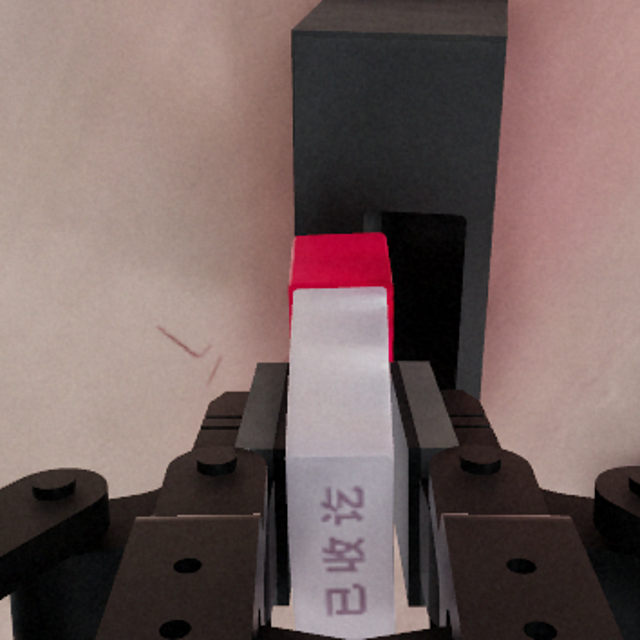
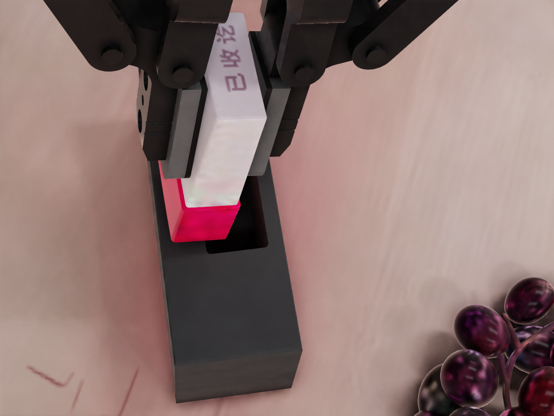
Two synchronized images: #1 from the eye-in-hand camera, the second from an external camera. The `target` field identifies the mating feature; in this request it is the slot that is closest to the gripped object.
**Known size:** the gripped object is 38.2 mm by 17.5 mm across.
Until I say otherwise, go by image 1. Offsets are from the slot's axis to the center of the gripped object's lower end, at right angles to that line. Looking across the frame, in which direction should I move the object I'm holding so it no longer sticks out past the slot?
To the right.
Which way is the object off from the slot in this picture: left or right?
left
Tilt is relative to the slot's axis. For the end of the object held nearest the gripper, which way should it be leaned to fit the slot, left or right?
left
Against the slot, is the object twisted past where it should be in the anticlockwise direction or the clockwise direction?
anticlockwise
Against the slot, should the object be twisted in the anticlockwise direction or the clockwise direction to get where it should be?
clockwise
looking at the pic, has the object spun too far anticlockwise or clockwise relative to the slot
anticlockwise
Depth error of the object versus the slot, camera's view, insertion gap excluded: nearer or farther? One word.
farther
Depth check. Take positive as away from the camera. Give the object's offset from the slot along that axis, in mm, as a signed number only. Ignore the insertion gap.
+3.1
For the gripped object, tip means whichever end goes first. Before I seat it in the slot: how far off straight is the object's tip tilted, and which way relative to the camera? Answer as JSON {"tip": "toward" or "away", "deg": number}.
{"tip": "away", "deg": 3}
